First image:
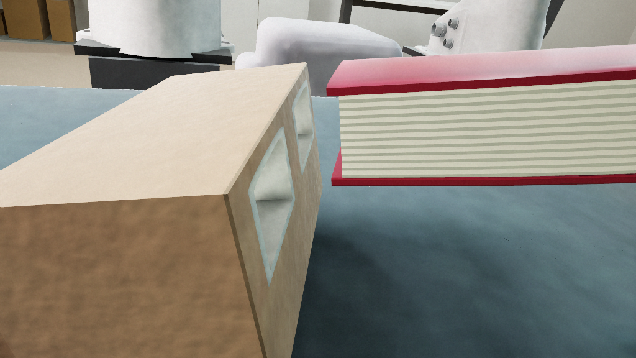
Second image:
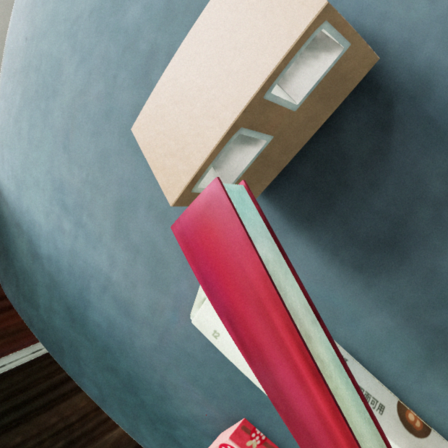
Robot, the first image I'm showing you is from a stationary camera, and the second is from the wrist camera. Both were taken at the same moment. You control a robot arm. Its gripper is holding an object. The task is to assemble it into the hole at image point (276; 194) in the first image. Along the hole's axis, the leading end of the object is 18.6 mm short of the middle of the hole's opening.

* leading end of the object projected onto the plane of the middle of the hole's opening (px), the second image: [187, 171]
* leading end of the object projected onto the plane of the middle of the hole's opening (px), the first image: [253, 121]
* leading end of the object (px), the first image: [337, 114]

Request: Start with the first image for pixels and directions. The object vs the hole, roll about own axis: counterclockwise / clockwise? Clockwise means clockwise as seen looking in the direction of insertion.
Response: clockwise
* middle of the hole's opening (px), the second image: [232, 164]

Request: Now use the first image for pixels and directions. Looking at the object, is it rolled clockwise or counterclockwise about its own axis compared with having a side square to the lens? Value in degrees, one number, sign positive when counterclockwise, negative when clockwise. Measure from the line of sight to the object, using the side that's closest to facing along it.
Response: 15

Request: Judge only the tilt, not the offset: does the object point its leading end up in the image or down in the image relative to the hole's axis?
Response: up

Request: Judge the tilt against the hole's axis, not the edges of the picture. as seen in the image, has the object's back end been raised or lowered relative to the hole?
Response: it's been lowered.
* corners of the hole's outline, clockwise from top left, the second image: [237, 133], [267, 141], [227, 189], [196, 187]
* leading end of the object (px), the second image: [206, 203]

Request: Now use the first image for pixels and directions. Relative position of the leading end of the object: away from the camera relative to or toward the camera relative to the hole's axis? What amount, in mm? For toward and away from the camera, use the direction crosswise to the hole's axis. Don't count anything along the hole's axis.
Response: toward, 16 mm
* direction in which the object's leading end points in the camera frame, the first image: [-0.99, 0.00, 0.15]
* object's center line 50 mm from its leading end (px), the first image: [593, 107]
